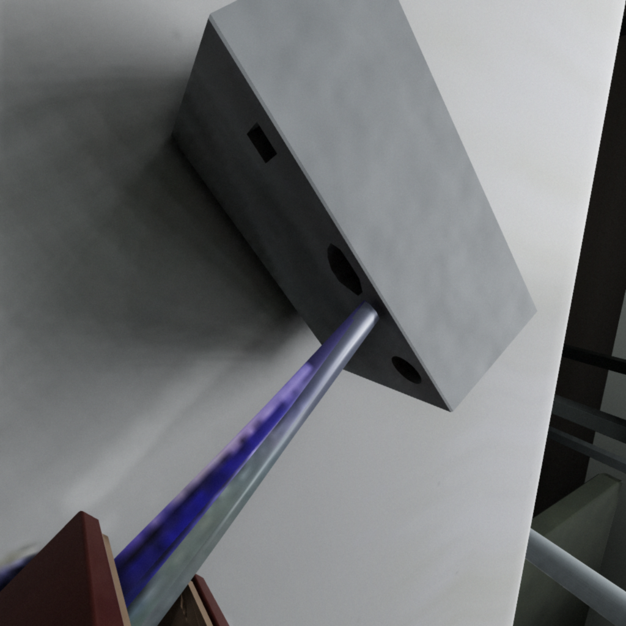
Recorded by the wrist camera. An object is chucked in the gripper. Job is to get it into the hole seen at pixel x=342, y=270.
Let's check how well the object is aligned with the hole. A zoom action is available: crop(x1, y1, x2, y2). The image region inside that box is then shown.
crop(220, 170, 460, 410)
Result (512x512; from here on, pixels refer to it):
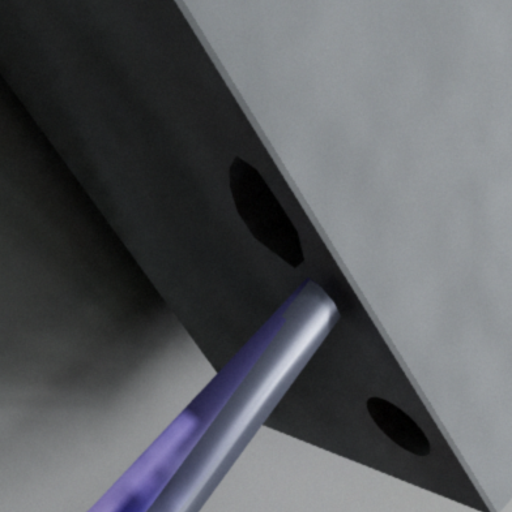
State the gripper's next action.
Swing the object's tail end 5° toward the top of the picture, pivoting on its leading end. Move the object 10.1 mm toward the top of the picture. Then slide it straight in.
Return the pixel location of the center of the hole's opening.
(262, 214)
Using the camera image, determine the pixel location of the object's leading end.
(323, 299)
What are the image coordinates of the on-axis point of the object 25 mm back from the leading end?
(152, 498)
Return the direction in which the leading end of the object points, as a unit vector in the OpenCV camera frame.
[0.64, -0.70, 0.31]
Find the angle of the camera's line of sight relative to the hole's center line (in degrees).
65°
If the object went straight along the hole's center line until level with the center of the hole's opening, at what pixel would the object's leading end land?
(331, 291)
